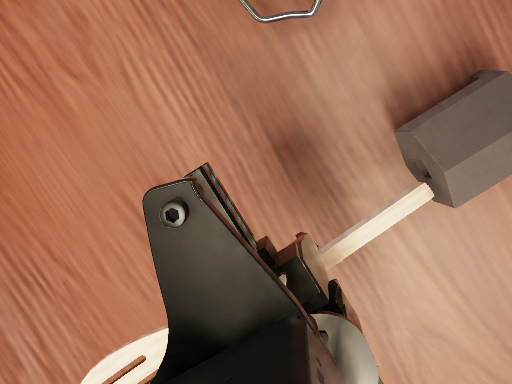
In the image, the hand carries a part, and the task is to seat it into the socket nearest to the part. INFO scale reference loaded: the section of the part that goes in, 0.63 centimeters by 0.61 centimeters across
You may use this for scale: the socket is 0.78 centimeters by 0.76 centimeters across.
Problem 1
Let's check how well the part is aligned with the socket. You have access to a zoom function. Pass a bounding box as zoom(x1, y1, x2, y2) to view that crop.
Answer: zoom(350, 120, 490, 260)
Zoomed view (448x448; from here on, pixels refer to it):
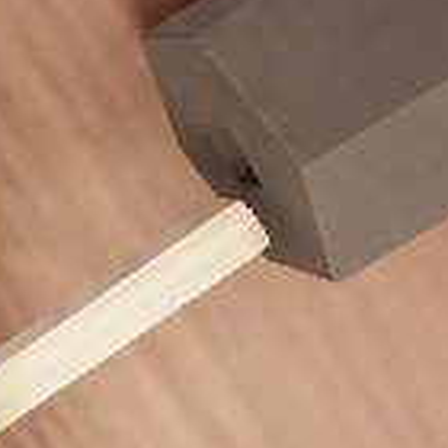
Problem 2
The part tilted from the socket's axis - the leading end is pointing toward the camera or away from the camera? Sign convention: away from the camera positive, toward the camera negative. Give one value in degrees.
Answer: 6
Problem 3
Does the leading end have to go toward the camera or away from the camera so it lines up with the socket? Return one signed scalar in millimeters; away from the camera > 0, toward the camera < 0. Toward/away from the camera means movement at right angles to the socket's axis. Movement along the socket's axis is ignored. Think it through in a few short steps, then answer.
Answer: Leading end at [246, 218], socket at [232, 156]
Gap along the axis ≈ 2.8 mm
Pushed straight in, it lands at [268, 204]
Its miss has a component of 1.4 px toward the camera
Scale that way ≈ 2.59 px/mm
Offset = 1.4 / 2.59 = 0.5 mm
=> 0.5
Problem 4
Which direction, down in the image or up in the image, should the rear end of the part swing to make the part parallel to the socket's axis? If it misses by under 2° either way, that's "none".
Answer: Up
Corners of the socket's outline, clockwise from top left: [203, 125], [228, 128], [263, 188], [236, 182]
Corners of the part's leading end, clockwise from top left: [219, 194], [245, 195], [274, 242], [247, 239]
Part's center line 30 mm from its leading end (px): [28, 370]
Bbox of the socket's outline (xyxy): [203, 125, 263, 188]
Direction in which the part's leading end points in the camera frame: [0.83, -0.56, 0.08]
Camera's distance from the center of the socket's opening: 17.8 cm
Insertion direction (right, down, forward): [0.85, -0.53, -0.04]
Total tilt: 7°
